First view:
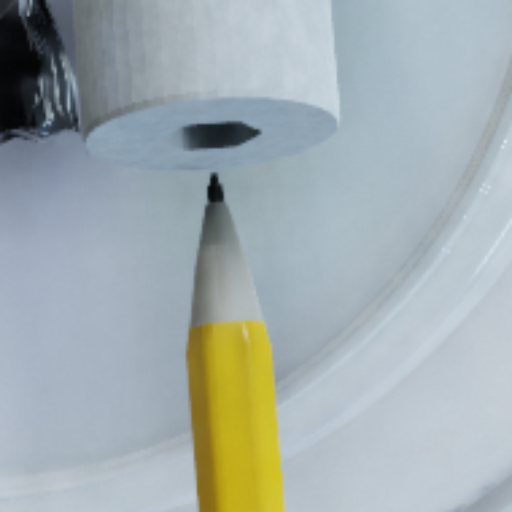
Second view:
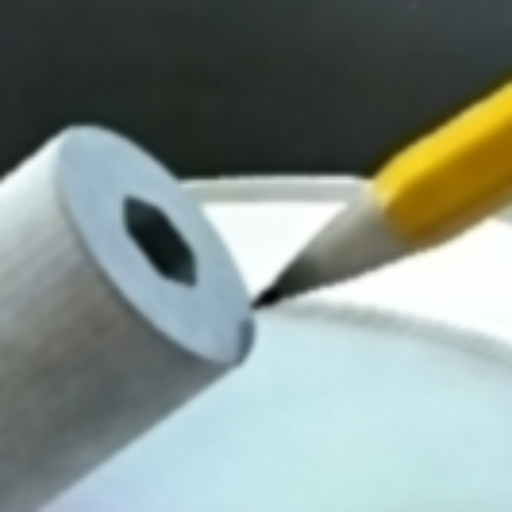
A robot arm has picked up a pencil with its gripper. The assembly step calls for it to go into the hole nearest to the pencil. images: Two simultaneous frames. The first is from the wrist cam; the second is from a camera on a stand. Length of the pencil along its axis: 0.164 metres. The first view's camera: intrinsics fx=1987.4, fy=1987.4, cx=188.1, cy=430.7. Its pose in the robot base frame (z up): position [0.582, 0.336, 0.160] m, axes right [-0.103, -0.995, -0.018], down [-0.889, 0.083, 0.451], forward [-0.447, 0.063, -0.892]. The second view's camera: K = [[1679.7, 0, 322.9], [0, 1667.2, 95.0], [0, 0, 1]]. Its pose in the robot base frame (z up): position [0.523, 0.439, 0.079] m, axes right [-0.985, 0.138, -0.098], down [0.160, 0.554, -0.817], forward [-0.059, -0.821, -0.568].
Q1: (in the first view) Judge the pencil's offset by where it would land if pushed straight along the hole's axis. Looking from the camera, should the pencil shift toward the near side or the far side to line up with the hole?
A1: Near side
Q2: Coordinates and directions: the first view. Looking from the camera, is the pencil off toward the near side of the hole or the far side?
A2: Far side
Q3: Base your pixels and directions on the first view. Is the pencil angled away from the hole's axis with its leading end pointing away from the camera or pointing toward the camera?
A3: Toward
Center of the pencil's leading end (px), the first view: (213, 173)
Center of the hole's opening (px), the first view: (211, 136)
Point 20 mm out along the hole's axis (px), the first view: (230, 372)
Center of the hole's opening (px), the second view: (160, 241)
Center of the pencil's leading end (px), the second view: (253, 306)
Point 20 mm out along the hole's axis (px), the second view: (369, 81)
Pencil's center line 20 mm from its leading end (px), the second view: (472, 169)
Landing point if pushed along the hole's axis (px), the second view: (246, 311)
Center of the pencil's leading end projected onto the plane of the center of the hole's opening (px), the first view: (213, 166)
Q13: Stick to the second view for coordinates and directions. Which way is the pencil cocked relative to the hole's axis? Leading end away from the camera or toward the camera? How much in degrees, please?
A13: Toward, 3°
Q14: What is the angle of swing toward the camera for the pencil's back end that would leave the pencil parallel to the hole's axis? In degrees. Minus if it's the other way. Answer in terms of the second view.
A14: 3
